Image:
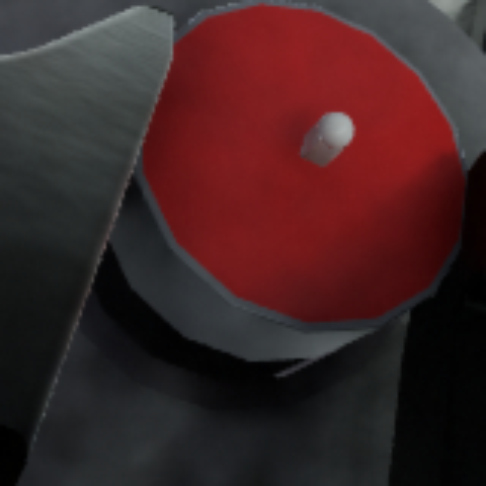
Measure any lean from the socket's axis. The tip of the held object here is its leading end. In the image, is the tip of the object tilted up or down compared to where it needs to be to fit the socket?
down

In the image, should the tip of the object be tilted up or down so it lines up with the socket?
up

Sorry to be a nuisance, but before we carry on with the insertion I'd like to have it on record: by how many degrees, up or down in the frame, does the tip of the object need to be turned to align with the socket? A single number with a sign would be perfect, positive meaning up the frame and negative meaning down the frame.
+7°

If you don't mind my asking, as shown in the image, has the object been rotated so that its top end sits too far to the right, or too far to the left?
Its top end sits 11° too far to the right.

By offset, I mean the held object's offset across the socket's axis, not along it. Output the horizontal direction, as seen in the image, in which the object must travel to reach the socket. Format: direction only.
left

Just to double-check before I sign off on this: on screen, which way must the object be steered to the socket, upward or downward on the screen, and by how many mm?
Downward, 0.9 mm

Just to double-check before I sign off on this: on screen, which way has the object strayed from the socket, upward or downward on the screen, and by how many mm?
Upward, 0.9 mm

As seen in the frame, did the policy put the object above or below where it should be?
Above
